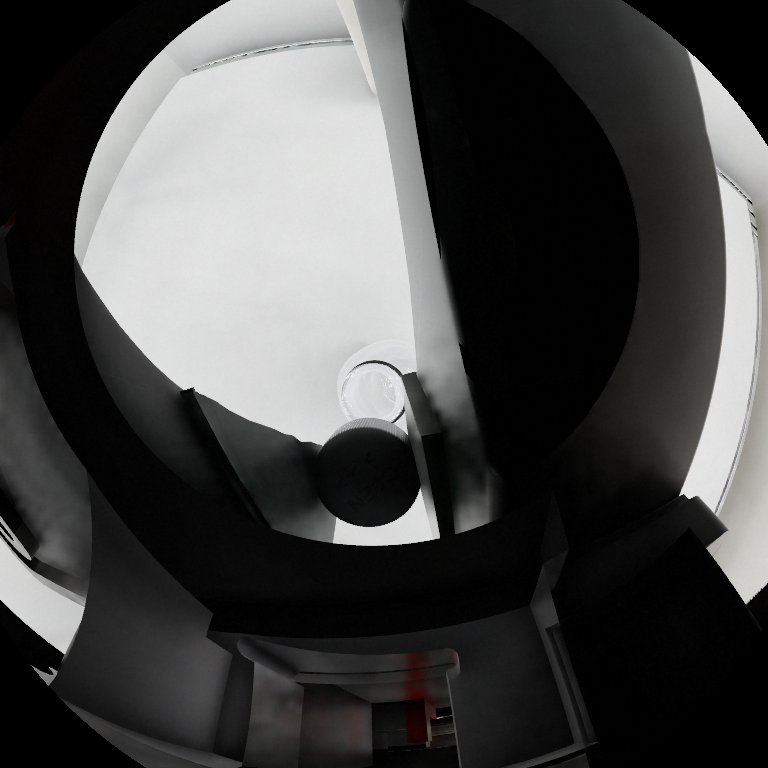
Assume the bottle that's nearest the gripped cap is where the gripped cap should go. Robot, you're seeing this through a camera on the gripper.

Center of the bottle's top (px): (368,397)
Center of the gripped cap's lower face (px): (369,464)
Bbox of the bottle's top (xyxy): [339, 366, 399, 427]
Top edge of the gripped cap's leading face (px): (369,417)
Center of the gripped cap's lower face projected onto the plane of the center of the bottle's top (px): (384,442)
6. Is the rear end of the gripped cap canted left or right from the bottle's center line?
Right
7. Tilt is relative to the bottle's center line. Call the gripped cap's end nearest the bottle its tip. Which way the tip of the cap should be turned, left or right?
It should be turned to the right.
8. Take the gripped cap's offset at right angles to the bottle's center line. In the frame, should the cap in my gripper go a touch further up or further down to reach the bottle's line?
up
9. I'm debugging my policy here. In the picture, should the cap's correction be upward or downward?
Upward
